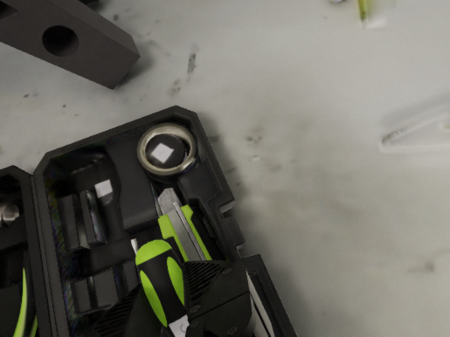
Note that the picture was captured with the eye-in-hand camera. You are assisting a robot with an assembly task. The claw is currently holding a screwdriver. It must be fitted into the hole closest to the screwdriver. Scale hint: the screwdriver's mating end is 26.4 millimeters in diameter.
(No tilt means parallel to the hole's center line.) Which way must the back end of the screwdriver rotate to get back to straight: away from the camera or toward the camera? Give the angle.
Toward the camera, 10°
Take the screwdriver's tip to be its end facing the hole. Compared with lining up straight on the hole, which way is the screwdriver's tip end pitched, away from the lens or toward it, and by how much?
Toward the lens, 10°
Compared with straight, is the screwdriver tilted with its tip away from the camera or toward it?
It's tilted with its tip toward the camera.
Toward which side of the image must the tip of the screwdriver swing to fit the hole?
Right
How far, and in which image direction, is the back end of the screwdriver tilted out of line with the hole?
5° to the right
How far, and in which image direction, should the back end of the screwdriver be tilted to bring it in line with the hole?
5° to the left
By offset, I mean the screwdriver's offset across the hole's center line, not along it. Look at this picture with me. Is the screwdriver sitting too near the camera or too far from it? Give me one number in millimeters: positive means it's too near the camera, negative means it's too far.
+2.5 mm
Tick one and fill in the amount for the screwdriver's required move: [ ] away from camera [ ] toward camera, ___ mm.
Away from camera, 2.5 mm
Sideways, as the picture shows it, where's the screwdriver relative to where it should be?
Too far right
